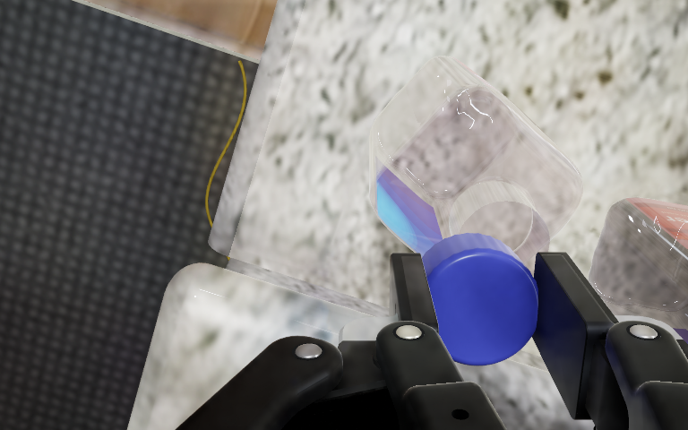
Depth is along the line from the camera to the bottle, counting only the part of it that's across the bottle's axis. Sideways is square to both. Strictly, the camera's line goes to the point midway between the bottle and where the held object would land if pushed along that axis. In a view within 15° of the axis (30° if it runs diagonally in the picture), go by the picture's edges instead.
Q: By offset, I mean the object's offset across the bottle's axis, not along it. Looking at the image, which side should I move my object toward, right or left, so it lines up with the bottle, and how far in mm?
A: Right, 13 mm
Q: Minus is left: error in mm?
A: -13 mm
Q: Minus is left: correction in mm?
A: 13 mm
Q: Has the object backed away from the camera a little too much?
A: Yes
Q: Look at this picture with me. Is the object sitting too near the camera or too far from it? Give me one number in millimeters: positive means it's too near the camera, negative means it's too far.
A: -3 mm
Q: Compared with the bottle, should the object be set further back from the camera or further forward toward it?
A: Further forward
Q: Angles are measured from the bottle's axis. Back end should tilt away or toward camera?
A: away
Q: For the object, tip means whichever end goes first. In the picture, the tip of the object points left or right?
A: left
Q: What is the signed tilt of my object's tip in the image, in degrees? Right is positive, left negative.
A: -4.4°
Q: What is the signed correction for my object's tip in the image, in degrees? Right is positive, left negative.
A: 4.4°
